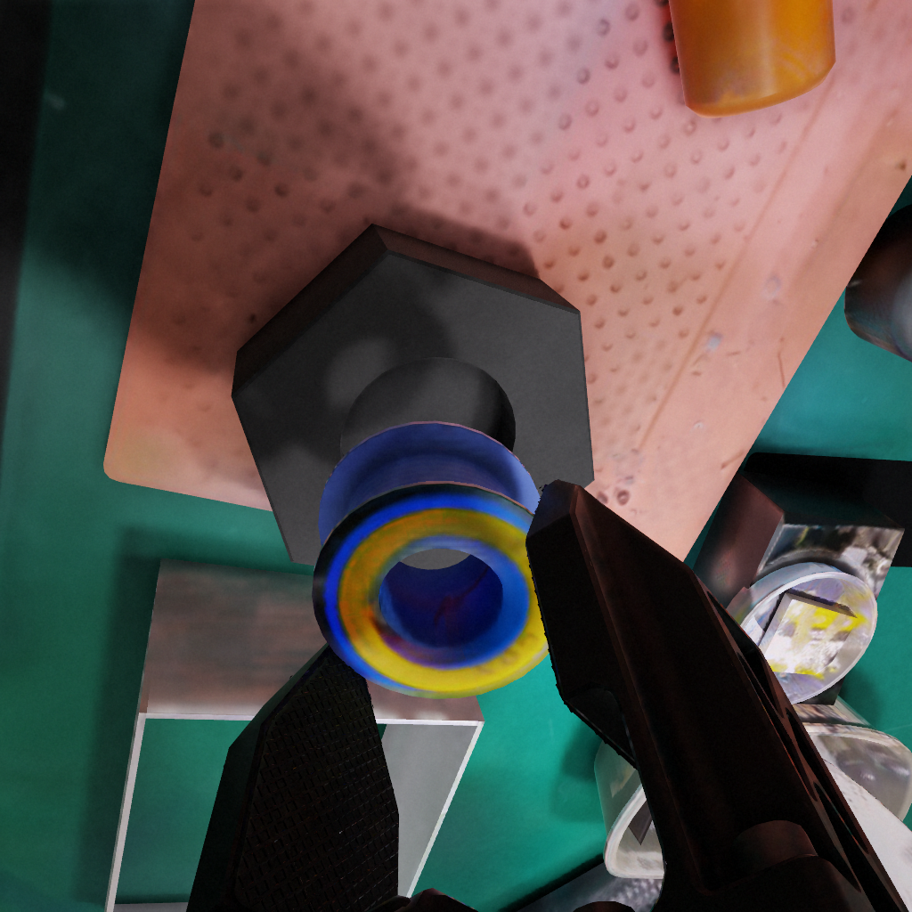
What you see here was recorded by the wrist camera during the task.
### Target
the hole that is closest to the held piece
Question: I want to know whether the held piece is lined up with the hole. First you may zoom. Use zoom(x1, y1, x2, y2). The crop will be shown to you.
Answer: zoom(210, 220, 670, 680)
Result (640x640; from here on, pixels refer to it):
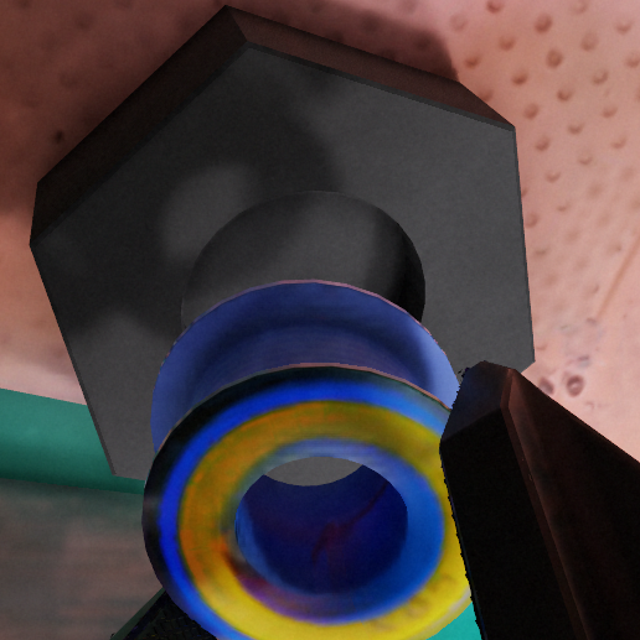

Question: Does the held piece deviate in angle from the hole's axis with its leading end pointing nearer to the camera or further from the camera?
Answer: Further

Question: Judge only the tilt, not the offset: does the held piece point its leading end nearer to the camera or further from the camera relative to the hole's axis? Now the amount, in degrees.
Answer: 5° further

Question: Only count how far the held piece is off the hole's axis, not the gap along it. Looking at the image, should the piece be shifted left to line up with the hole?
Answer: No

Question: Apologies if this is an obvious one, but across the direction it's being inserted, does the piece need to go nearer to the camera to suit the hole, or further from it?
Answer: further

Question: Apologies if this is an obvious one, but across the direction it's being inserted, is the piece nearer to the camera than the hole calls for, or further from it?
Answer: nearer

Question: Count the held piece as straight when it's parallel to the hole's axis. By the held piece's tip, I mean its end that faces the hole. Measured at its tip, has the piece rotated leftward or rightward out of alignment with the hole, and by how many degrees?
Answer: Rightward, 12°

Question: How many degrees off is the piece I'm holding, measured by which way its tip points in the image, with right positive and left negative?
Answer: 12°
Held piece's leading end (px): (307,423)
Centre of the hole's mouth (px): (305,310)
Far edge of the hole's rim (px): (341,407)
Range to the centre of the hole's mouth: 17.7 cm
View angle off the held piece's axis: 33°
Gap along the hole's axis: 40.7 mm
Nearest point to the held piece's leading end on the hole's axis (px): (359,439)
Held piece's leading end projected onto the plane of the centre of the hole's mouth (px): (263,294)
